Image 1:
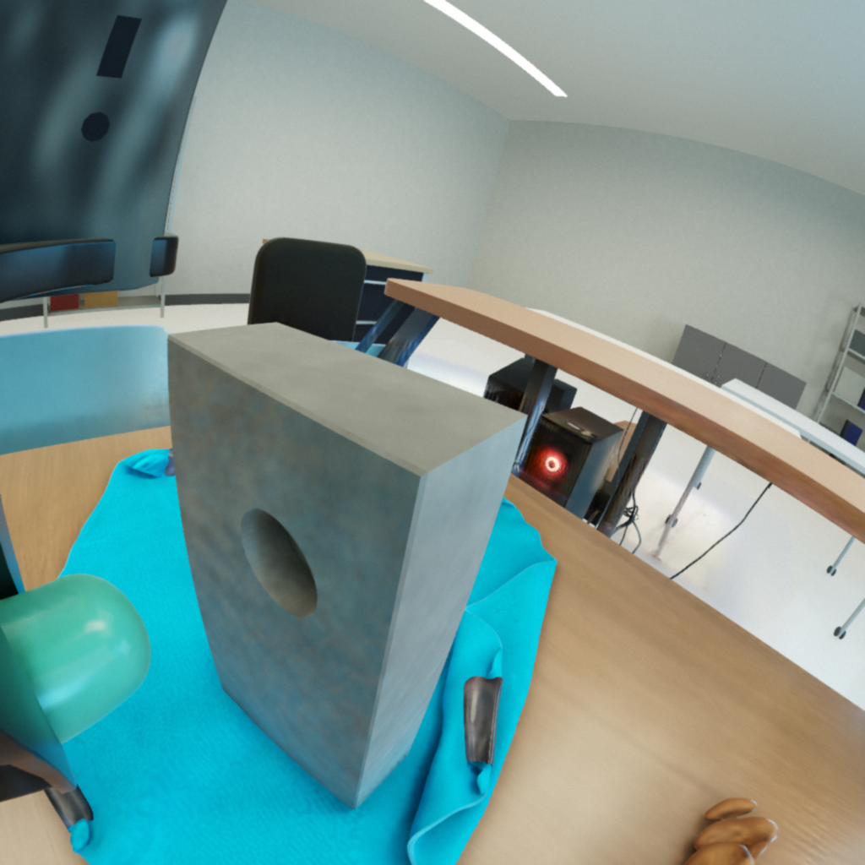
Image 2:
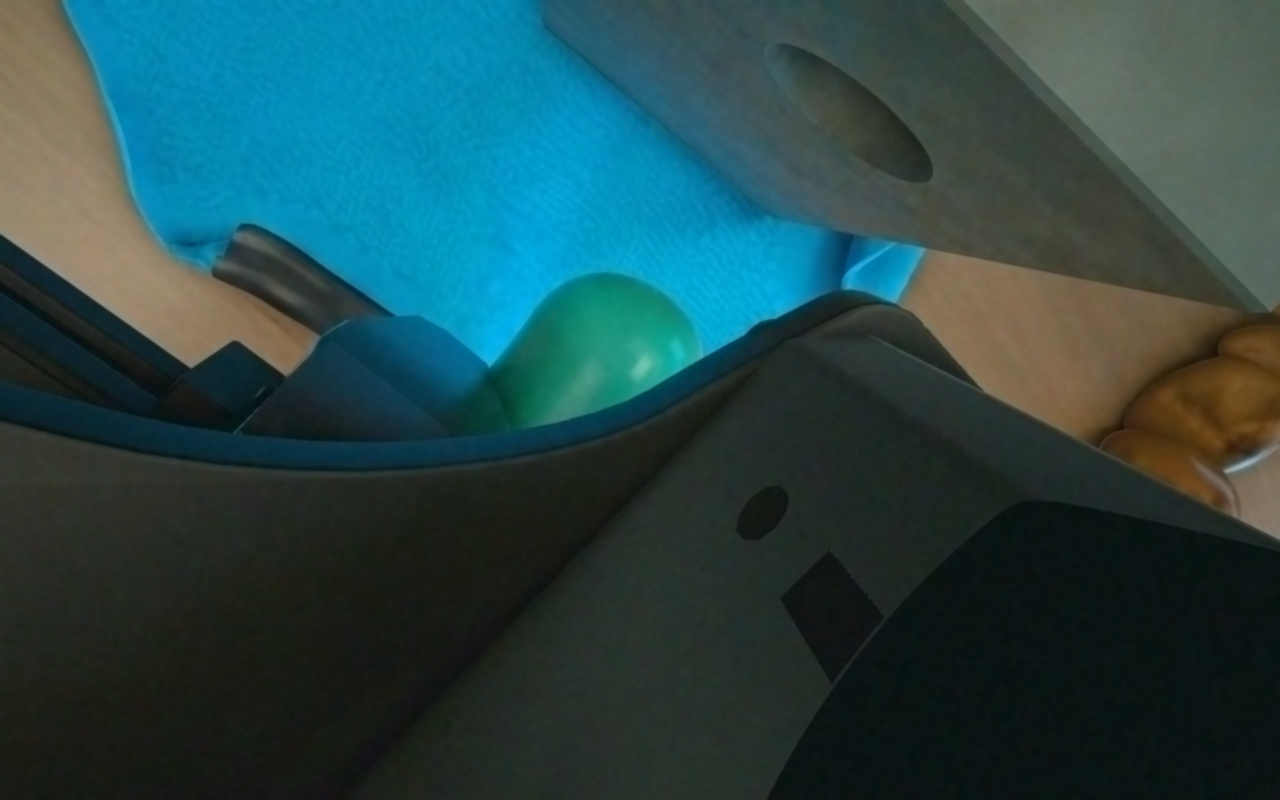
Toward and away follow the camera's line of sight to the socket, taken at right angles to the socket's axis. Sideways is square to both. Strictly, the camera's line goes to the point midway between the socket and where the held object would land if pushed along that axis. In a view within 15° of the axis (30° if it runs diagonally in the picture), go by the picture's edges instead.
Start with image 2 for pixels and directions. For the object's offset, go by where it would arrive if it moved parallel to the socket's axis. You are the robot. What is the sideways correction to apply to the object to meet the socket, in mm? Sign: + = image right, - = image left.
+2.4 mm
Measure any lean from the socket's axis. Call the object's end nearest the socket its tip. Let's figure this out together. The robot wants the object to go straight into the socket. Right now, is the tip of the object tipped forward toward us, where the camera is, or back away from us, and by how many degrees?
Back away from us, 4 degrees.
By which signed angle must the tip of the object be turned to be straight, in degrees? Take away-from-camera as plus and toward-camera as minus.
-4°
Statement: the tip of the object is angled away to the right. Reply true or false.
true
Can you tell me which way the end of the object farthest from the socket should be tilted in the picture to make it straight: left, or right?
Right
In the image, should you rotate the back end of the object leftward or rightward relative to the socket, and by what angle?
Rightward, 8°
